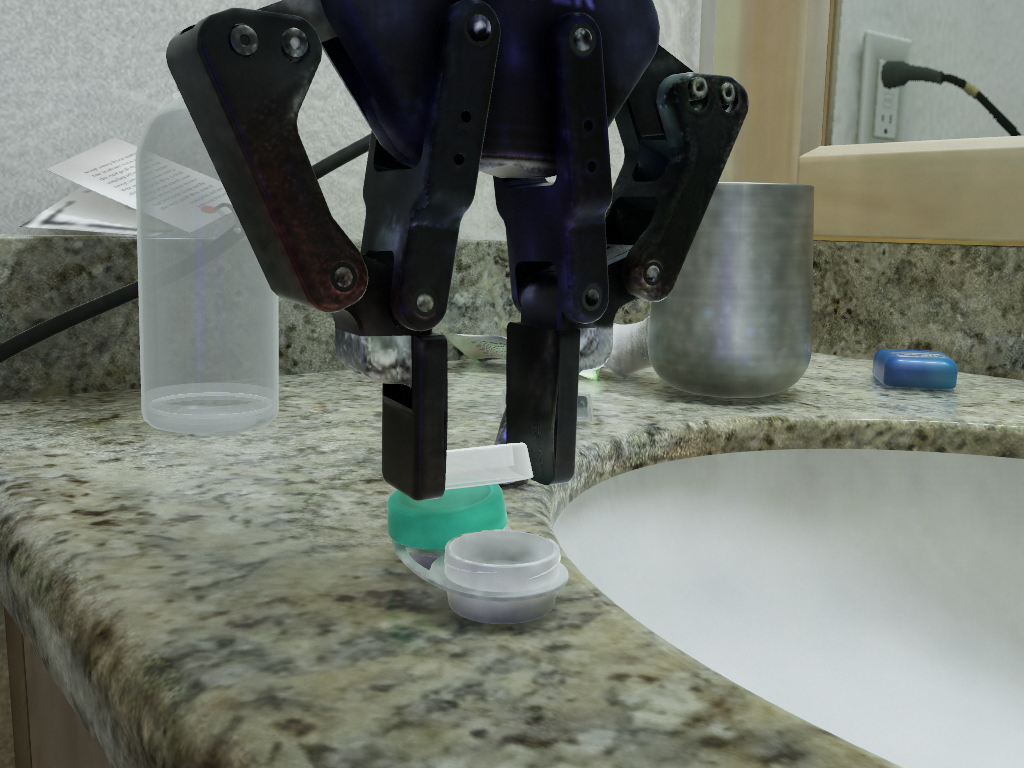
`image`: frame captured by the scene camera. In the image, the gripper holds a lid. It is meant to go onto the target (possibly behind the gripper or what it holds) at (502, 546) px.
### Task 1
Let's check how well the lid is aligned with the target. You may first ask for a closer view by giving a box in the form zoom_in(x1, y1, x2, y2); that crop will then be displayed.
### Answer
zoom_in(320, 350, 600, 630)
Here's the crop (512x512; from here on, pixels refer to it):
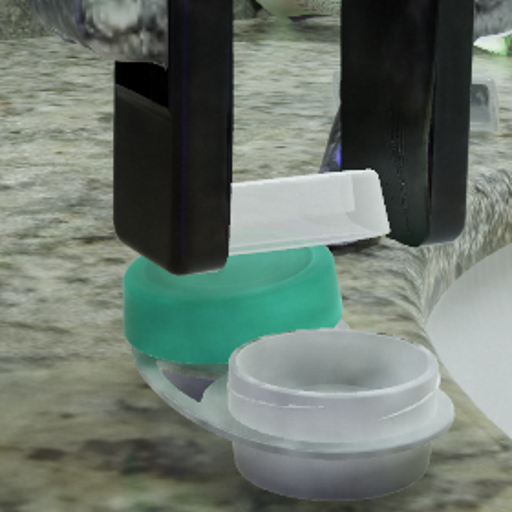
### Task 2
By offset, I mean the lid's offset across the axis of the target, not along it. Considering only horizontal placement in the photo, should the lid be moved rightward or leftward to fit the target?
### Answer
It should be moved rightward.
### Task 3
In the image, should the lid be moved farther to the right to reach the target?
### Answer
Yes
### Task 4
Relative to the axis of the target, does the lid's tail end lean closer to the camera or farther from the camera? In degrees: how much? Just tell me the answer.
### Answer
Farther, 13°
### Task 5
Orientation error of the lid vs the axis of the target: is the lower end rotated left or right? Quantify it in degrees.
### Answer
Right, 7°
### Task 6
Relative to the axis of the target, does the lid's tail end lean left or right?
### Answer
Left
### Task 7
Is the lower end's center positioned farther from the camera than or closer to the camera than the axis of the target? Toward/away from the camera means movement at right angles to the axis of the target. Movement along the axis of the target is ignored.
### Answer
Farther
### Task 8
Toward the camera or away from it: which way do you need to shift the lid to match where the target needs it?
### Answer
Toward
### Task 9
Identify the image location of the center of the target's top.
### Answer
(333, 359)
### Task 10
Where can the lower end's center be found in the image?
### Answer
(272, 246)
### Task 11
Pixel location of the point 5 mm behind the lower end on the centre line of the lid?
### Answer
(268, 209)
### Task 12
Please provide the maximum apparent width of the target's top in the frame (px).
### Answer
208 px
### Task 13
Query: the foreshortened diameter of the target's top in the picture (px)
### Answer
68 px
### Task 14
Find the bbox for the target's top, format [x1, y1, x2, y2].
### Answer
[230, 327, 438, 395]
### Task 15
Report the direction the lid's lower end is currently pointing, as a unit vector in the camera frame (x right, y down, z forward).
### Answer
[0.11, 0.99, -0.06]
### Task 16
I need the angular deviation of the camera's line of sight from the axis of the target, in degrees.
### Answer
71°
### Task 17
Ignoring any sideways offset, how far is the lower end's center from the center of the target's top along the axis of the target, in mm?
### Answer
11.7 mm
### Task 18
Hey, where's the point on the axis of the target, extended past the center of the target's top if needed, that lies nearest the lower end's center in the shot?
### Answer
(334, 271)
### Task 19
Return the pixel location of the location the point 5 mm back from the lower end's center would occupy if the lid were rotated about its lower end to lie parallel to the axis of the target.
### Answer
(272, 210)
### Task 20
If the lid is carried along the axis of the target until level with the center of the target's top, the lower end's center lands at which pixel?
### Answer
(271, 330)
